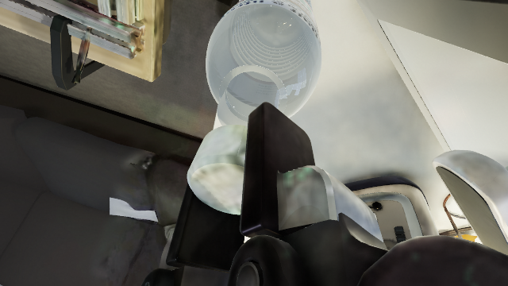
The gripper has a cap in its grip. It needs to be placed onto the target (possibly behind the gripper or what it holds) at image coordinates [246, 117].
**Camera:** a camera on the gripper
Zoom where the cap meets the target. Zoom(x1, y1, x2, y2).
zoom(150, 40, 310, 200)
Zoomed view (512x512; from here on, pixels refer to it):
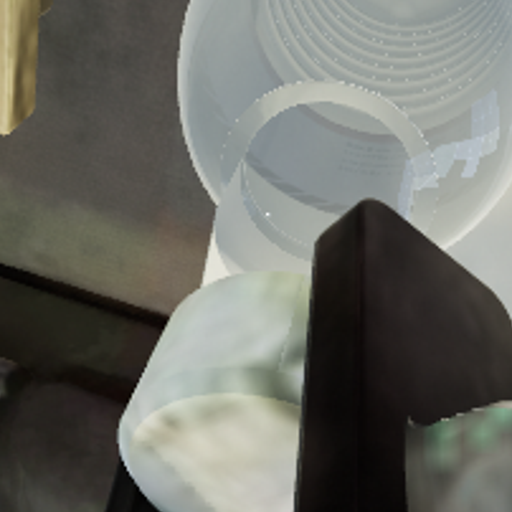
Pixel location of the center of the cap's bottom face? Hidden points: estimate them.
[289, 375]
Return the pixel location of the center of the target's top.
[309, 246]
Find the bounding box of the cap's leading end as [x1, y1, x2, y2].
[163, 270, 419, 456]
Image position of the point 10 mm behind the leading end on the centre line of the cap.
[269, 450]
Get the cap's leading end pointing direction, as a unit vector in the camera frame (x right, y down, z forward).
[0.14, -0.66, 0.74]
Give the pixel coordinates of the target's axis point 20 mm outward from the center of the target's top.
[272, 360]
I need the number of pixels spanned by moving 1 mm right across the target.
8.2
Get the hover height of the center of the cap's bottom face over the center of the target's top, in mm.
19 mm
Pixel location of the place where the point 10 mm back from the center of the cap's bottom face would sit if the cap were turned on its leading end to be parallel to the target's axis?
[268, 451]
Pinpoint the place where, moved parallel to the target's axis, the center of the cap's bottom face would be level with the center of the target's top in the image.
[320, 267]
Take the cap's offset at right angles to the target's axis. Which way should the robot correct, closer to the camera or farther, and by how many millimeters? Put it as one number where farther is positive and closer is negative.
-3 mm
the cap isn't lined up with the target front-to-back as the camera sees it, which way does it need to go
forward, toward the camera
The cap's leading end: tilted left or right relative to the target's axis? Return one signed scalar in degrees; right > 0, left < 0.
-1
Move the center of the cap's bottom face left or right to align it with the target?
Left
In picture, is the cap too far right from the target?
Yes
